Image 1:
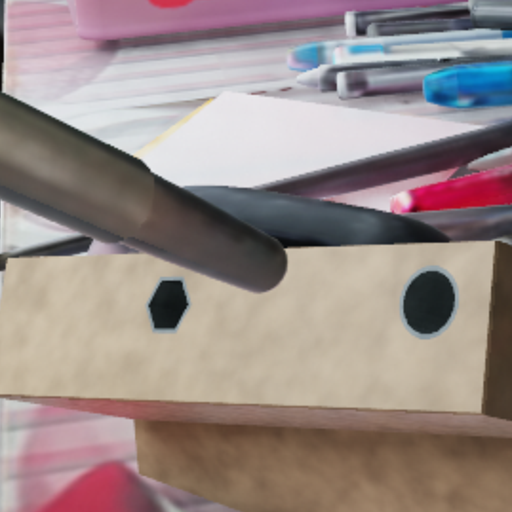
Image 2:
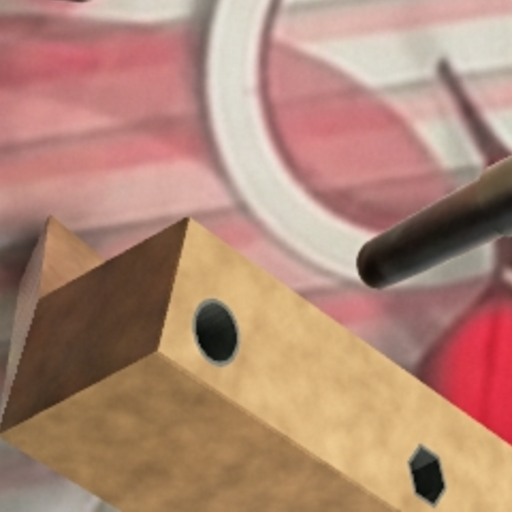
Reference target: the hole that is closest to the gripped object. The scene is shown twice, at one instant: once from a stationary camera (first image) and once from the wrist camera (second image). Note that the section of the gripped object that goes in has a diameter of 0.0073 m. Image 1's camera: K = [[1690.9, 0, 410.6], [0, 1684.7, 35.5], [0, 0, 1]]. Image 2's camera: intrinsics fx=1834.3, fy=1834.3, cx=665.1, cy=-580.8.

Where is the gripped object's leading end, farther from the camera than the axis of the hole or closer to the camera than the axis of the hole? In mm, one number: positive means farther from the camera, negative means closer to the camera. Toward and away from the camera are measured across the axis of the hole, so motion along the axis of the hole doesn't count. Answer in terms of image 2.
2.6
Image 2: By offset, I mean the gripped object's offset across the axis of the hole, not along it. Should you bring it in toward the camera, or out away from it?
In toward the camera
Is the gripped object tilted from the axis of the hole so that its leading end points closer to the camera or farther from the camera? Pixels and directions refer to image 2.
farther
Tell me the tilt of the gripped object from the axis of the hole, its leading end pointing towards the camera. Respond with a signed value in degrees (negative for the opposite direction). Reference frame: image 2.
-7
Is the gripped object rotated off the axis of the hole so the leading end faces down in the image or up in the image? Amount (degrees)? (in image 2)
up, 1 degree
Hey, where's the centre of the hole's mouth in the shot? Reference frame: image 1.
(428, 302)
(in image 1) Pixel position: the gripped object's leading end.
(269, 268)
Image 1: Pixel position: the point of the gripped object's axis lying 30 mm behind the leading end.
(92, 187)
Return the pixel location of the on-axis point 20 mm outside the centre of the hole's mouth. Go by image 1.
(326, 273)
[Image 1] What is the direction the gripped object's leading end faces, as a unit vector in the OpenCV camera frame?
[0.53, 0.38, 0.76]
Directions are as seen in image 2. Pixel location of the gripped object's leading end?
(369, 268)
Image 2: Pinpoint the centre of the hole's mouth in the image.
(216, 332)
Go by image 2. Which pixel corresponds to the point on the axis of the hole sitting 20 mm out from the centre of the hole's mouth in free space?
(320, 277)
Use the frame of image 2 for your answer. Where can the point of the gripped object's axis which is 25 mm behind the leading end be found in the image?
(497, 203)
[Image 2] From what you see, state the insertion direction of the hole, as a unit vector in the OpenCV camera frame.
[-0.80, 0.53, 0.30]
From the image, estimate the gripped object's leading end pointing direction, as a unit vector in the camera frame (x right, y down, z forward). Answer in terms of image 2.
[-0.75, 0.53, 0.40]
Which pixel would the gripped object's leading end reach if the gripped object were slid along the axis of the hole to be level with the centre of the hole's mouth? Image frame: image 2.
(233, 339)
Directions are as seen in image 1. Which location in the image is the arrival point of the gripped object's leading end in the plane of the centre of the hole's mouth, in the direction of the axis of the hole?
(407, 306)
